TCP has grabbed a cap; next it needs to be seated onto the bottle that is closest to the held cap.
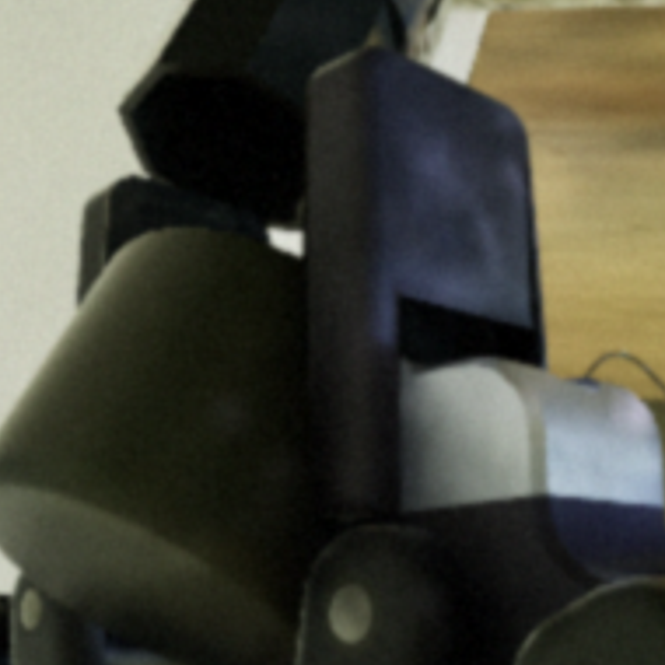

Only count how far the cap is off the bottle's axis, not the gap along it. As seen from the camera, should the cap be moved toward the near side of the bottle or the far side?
far
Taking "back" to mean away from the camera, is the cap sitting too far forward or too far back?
too far forward
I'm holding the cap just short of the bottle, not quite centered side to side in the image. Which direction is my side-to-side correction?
Leftward.
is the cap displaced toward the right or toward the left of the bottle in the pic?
toward the right
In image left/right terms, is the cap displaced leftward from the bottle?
No
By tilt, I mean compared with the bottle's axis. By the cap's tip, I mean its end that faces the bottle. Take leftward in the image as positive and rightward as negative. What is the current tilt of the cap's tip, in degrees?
-5°
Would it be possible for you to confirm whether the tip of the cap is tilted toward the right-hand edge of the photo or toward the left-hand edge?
It is tilted toward the right-hand edge.
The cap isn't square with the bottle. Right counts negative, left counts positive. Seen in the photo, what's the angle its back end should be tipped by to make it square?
-5°
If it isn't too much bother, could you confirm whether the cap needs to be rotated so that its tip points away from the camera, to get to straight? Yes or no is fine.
No
